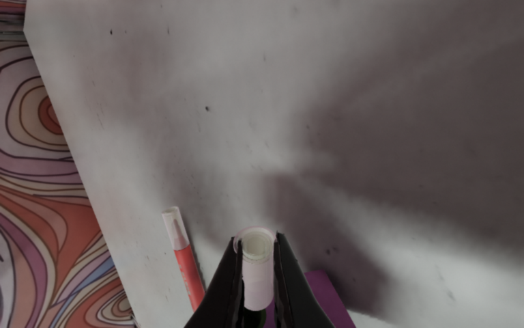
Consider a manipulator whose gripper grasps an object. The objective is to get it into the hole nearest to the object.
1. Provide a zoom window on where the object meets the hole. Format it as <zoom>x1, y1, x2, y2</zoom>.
<zoom>160, 148, 340, 328</zoom>
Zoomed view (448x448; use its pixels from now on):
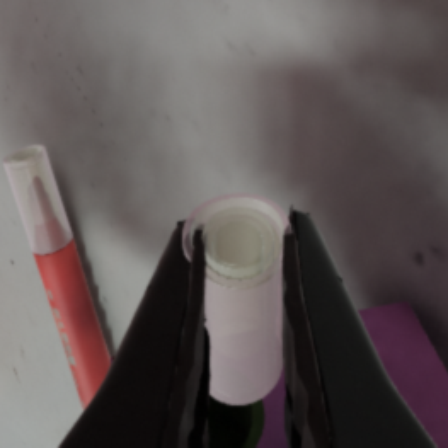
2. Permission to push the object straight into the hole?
Not yet. Tilt the object's tail end 14.4 deg farther from the camera, pivoting on its leading end. Shift the object 6.1 mm left and 4.4 mm closer to the camera. Then guide it straight in.
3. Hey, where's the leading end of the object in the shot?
(238, 358)
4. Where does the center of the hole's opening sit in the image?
(204, 416)
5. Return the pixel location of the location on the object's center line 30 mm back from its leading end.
(238, 261)
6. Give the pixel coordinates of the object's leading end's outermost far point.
(236, 315)
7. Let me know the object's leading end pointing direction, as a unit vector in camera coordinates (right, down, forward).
[-0.01, 0.77, 0.64]
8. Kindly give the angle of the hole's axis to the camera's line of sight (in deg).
34.8 deg
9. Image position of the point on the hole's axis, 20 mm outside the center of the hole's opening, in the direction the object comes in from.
(201, 332)
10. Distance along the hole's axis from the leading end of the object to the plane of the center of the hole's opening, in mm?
8.2 mm
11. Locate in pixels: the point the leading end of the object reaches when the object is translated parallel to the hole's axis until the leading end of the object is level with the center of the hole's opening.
(239, 390)
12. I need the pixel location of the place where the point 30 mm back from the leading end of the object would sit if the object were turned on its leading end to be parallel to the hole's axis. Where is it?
(237, 221)
